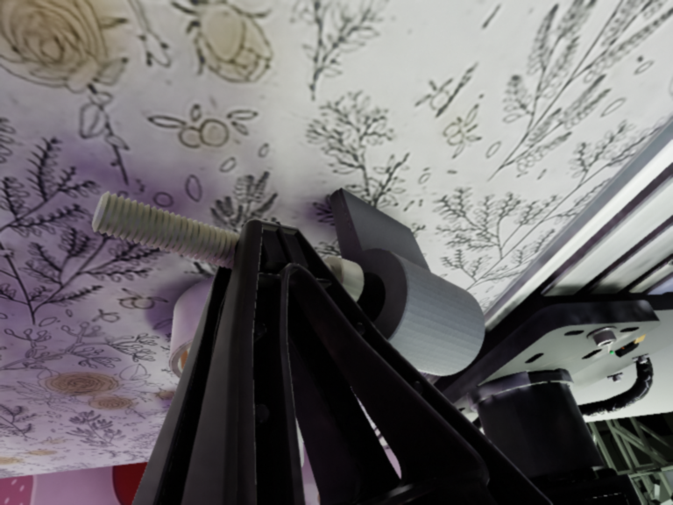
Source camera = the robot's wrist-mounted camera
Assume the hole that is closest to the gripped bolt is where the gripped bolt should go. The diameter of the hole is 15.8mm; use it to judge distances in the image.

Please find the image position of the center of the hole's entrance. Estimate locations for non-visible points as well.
(363, 299)
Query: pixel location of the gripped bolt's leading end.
(349, 286)
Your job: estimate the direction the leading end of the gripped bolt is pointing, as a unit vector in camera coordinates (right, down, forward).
[0.77, 0.27, 0.58]
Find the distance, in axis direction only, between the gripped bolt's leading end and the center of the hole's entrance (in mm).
4.4 mm
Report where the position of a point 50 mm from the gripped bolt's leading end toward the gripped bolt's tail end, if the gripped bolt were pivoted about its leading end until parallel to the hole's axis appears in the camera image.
(176, 218)
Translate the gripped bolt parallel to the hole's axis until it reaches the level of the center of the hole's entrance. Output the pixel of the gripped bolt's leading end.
(360, 290)
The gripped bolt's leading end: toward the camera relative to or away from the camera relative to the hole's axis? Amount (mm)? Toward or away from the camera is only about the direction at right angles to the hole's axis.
Away, 2.4 mm
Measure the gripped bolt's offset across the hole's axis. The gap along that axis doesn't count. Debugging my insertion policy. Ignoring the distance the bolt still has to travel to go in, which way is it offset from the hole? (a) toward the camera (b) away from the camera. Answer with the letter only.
b
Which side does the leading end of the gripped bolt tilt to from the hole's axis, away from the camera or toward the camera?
Toward
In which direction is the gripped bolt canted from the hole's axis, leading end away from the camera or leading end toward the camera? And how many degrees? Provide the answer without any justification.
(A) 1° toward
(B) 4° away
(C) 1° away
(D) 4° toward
D
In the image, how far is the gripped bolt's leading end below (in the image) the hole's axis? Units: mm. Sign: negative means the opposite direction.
-2.1
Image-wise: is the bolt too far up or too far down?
Too far up
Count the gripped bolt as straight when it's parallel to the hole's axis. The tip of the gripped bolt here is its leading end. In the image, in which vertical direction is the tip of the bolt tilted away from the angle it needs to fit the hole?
Up
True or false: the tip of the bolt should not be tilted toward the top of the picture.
True
